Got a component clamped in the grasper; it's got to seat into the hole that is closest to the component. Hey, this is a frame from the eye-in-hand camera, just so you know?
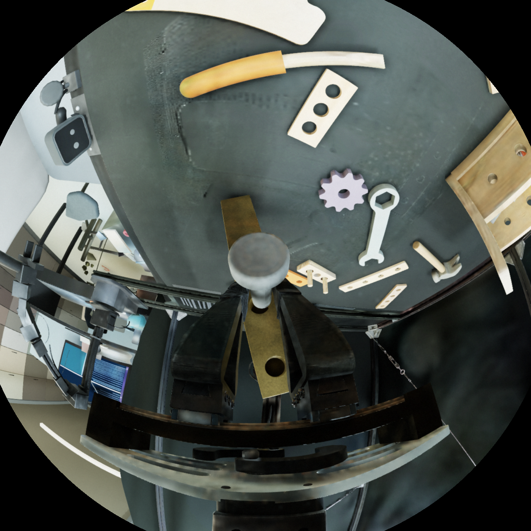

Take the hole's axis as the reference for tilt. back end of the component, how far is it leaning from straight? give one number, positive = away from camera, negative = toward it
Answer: +4°
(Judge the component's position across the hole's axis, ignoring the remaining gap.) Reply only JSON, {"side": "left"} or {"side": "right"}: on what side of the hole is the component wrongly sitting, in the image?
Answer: {"side": "right"}
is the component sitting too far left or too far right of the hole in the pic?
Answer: too far right
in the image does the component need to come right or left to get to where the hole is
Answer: left
